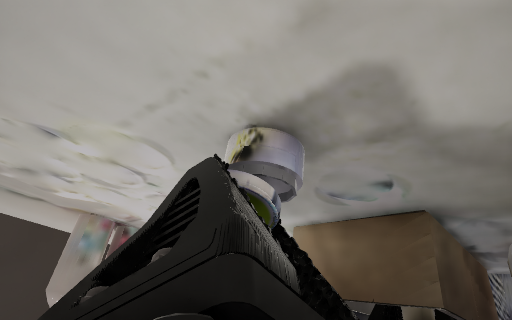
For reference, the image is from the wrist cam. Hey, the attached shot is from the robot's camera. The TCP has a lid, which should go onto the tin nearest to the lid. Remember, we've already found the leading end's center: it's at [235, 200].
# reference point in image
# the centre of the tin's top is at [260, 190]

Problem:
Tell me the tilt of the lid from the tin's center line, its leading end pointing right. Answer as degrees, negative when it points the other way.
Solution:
3
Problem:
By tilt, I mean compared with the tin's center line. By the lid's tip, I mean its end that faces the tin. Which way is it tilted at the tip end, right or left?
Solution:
right
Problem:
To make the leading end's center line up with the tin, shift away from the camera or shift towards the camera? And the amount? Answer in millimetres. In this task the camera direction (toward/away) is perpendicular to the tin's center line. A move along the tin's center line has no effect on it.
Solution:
away, 5.1 mm
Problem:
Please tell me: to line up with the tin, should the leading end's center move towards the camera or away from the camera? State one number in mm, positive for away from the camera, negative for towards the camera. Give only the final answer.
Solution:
5.1
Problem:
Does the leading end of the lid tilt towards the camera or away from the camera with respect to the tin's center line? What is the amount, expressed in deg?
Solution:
away, 17°
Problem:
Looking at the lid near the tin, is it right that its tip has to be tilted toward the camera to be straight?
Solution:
Yes
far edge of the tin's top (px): [257, 203]
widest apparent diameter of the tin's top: 72 px
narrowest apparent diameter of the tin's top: 29 px
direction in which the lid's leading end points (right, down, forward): [0.15, -0.67, 0.72]
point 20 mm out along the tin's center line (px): [254, 230]
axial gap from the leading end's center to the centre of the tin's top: 9.1 mm
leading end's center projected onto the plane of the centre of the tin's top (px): [238, 182]
